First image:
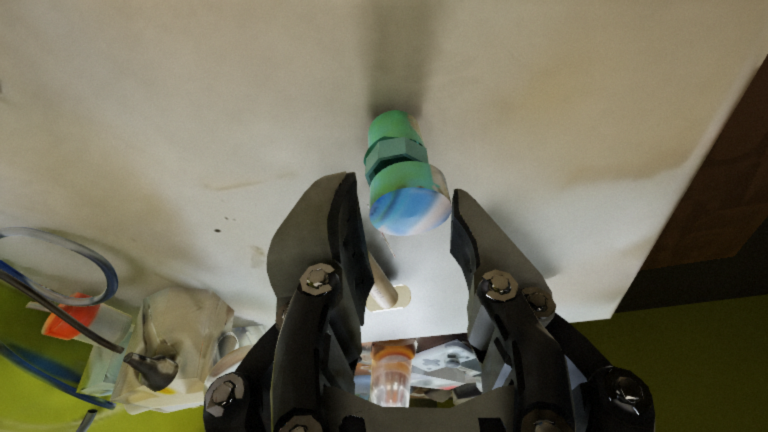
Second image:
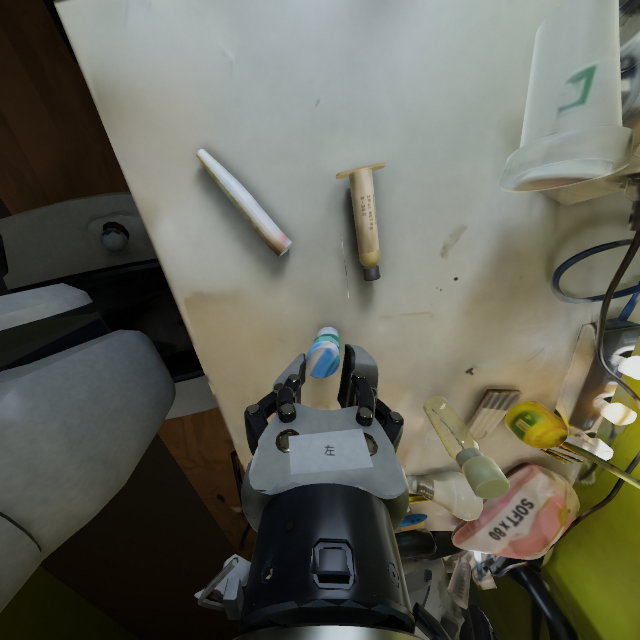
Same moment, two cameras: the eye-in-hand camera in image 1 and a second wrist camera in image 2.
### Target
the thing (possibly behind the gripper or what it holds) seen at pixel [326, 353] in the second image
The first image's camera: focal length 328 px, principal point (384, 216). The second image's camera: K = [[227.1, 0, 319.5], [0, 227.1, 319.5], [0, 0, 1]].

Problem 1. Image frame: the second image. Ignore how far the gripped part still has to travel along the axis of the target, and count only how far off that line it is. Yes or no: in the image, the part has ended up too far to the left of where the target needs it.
Yes
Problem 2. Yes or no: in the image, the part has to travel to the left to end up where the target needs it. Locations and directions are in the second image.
No
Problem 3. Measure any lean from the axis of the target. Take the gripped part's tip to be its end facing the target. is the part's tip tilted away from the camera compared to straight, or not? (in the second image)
yes
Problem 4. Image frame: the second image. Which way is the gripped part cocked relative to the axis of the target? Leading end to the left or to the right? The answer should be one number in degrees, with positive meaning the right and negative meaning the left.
-1
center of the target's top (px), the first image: (398, 180)
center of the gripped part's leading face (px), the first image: (407, 189)
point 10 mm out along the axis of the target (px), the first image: (399, 197)
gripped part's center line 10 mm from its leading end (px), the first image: (408, 208)
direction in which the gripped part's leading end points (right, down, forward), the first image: [0.01, -0.81, 0.59]
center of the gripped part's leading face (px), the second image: (322, 355)
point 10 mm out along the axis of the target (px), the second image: (326, 358)
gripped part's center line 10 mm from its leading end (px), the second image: (323, 361)
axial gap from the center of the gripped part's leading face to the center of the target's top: 5.3 mm
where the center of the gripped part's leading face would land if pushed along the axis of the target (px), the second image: (322, 352)
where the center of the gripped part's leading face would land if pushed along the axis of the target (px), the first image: (406, 180)
